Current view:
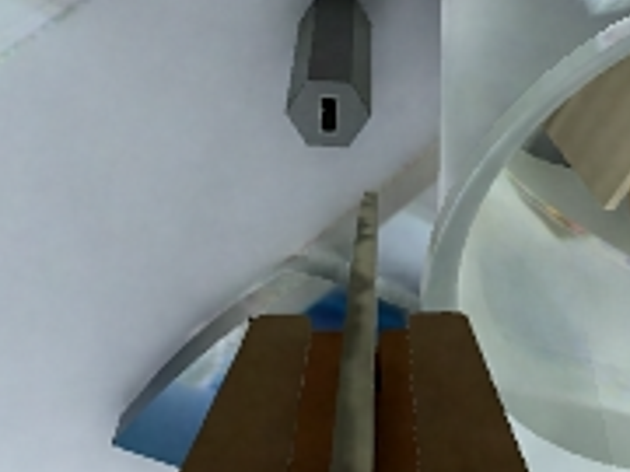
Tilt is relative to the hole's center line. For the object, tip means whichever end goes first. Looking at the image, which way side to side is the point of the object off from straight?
Right

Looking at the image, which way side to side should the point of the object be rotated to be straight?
Left

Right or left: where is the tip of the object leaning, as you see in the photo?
right

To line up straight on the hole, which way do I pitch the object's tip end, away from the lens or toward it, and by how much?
Toward the lens, 23°

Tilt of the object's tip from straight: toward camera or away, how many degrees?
Away, 23°

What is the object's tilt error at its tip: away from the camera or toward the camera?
The tip is off by 23° away from the camera.

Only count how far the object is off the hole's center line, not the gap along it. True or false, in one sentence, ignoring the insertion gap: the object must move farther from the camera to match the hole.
False, it must not move farther from the camera.

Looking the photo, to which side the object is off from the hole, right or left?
Right
